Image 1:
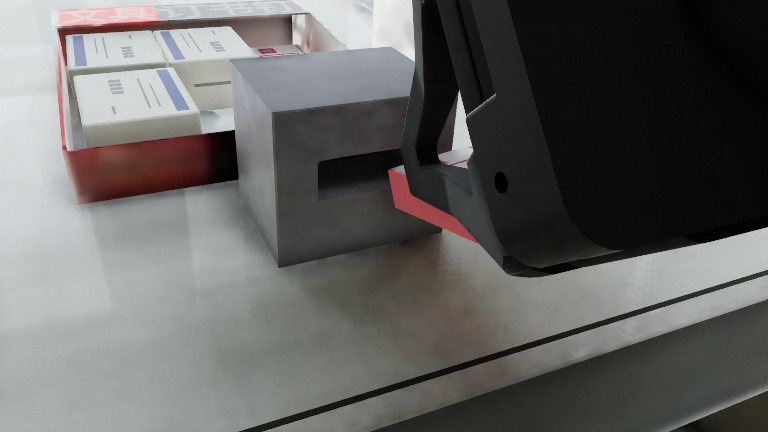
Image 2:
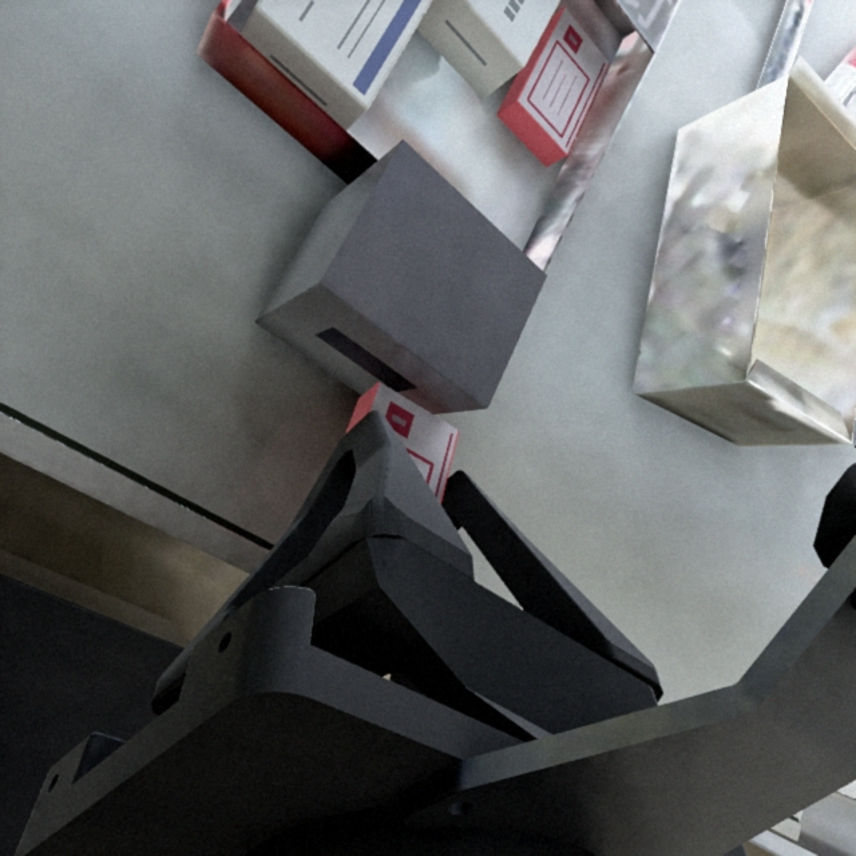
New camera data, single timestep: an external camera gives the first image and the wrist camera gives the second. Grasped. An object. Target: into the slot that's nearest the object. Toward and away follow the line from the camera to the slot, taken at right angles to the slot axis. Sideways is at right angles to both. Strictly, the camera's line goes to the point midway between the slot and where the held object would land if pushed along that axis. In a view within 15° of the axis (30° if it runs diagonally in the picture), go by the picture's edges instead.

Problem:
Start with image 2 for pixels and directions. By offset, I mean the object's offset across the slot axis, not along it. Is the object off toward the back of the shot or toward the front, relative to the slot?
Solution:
Toward the back

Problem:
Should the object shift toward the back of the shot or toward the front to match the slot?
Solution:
Toward the front

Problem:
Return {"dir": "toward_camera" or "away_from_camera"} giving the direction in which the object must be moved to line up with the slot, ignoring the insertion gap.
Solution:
{"dir": "toward_camera"}

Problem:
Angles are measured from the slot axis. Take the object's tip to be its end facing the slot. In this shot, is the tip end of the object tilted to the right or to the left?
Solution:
It's tilted to the left.

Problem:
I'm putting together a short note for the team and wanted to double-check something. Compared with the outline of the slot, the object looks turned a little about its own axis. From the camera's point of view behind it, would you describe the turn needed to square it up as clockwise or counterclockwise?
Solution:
Clockwise

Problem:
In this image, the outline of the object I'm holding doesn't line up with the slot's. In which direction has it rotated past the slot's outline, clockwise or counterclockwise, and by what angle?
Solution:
Counterclockwise, 6.7°.

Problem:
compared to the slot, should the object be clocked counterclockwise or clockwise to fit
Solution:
clockwise

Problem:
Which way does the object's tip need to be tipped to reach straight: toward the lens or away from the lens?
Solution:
Toward the lens, by 17.0°.

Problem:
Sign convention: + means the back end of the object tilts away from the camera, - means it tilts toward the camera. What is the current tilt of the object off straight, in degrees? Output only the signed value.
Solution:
-17.0

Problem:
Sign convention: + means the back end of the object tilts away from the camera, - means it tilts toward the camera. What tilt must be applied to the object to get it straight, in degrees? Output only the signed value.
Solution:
+17.0

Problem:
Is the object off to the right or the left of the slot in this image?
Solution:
The right

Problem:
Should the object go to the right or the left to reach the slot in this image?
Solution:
The left
